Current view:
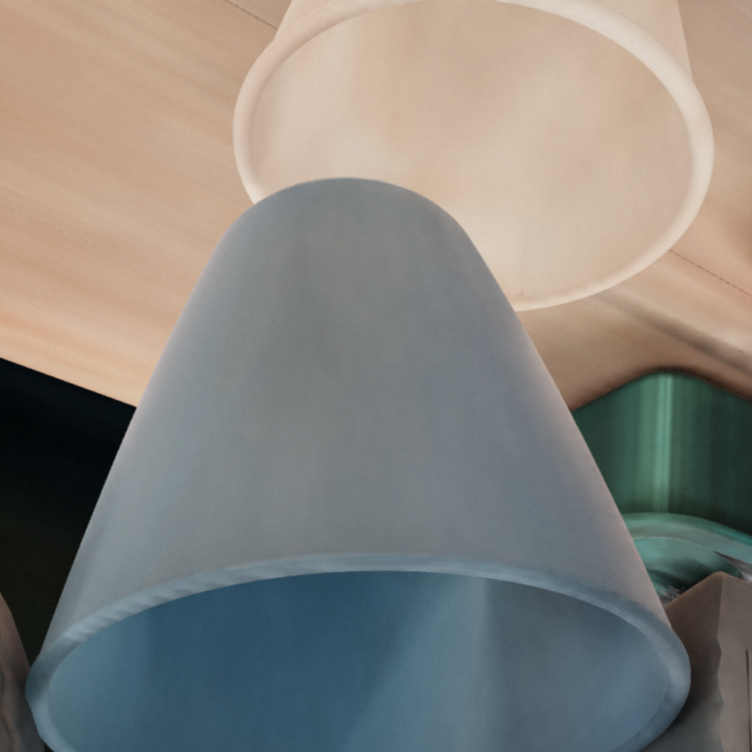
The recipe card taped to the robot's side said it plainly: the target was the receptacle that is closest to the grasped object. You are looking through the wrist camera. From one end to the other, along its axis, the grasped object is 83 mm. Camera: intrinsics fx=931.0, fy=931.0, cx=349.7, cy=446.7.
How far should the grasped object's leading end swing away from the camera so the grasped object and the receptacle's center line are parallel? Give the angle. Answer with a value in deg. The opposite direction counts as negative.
-15
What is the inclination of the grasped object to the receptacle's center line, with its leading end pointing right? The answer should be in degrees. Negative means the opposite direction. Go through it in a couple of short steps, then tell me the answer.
Leading end at (343, 284)
50 mm back along its center line: (351, 514)
If it were straight, that would be at (291, 545)
The difference has a component of 56.6 px right
At about 6.49 px/mm, that's 56.6 / 6.49 = 8.7 mm
Its tail end leans asin(8.7 / 50) = 10° that way, so its leading end points left
Answer: -10
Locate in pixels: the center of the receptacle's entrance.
(460, 186)
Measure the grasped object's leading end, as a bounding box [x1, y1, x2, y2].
[210, 171, 476, 374]
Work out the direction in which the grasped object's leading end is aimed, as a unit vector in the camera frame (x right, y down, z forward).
[-0.03, -0.79, 0.61]
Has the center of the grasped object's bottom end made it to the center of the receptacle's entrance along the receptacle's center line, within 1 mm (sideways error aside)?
No
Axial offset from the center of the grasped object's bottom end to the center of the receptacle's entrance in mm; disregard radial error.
25.6 mm
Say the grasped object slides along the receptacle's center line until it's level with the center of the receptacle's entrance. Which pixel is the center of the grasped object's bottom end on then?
(366, 173)
